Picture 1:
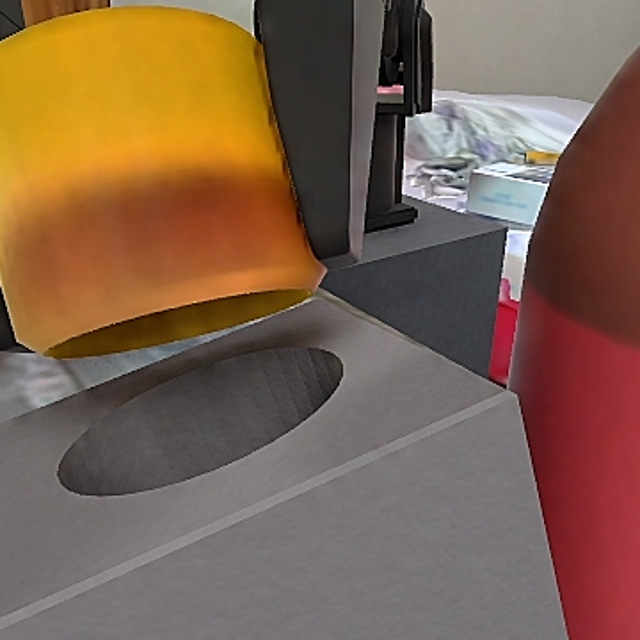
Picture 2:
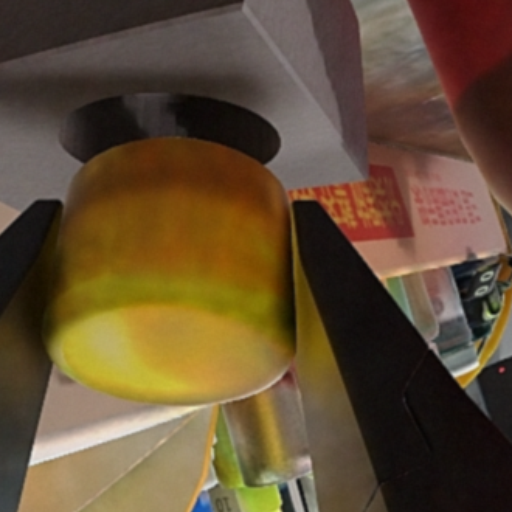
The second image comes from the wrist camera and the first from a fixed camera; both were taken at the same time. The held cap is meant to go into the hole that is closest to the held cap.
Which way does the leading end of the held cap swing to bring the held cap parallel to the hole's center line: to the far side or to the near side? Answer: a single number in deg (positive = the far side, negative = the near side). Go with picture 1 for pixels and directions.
18.5

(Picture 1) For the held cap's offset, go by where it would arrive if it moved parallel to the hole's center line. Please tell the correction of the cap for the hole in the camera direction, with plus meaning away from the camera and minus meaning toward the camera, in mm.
+0.6 mm

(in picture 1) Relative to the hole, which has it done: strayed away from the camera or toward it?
toward

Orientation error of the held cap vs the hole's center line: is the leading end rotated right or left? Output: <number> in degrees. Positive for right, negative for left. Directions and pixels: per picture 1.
-7.7
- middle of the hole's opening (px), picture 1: (202, 409)
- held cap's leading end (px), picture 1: (184, 325)
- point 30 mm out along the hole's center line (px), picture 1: (91, 149)
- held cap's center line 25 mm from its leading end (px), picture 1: (124, 103)
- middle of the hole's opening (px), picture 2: (168, 143)
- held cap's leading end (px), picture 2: (178, 205)
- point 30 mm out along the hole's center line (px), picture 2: (159, 334)
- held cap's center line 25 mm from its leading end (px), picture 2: (168, 352)
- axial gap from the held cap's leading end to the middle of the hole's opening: 10.2 mm
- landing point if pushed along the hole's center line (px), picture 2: (180, 143)
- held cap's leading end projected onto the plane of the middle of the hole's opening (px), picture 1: (217, 405)

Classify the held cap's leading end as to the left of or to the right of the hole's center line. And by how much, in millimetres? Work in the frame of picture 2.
right, 1.9 mm

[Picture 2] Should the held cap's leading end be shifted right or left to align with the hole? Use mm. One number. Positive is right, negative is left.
-1.9
